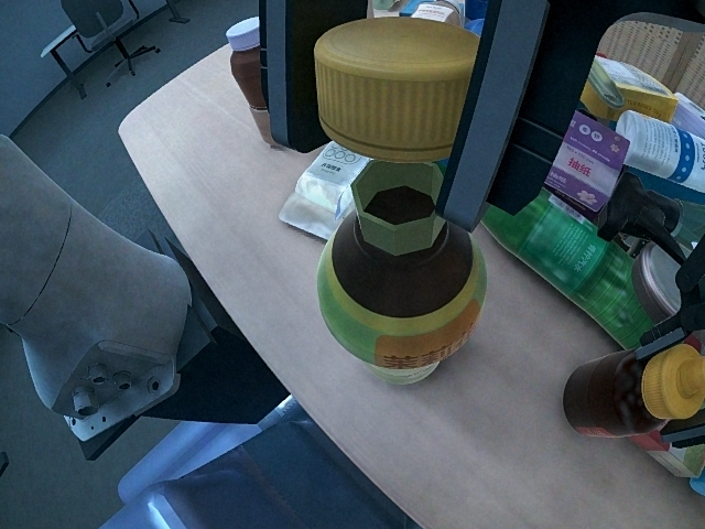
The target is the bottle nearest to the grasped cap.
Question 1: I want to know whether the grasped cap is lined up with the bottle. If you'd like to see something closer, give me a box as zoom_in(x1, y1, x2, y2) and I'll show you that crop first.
zoom_in(280, 0, 640, 360)
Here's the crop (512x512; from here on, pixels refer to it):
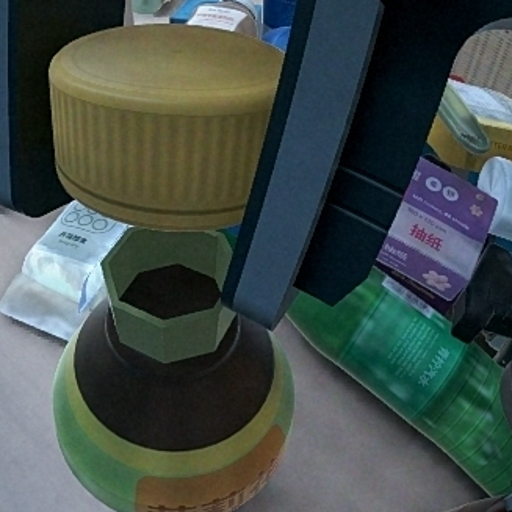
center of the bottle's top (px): (170, 266)
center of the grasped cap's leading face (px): (174, 163)
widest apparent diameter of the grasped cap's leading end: 232 px
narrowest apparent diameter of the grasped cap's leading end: 123 px
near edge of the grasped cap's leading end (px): (180, 237)
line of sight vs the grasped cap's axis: 58.3°
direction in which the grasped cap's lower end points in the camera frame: [0.07, 0.54, 0.84]
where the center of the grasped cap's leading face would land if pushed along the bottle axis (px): (178, 279)
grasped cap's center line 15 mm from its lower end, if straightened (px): (168, 67)
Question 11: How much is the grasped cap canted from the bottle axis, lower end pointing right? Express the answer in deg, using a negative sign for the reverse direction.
-4.0
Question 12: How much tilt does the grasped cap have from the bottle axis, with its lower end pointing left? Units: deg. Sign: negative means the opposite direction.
+4.0
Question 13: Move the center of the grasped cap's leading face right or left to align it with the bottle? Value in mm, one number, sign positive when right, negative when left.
-1.4
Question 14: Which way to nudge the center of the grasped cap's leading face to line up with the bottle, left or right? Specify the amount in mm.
left, 1.4 mm
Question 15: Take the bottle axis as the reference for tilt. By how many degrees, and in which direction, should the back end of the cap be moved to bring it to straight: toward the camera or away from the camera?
6.4°, toward the camera
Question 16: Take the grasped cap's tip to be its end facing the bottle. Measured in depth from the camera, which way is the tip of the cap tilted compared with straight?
Toward the camera
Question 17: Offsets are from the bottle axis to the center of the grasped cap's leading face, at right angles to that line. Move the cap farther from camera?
Yes
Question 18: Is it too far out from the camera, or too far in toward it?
Too far in toward the camera, 3.0 mm.
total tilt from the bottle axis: 7.6°
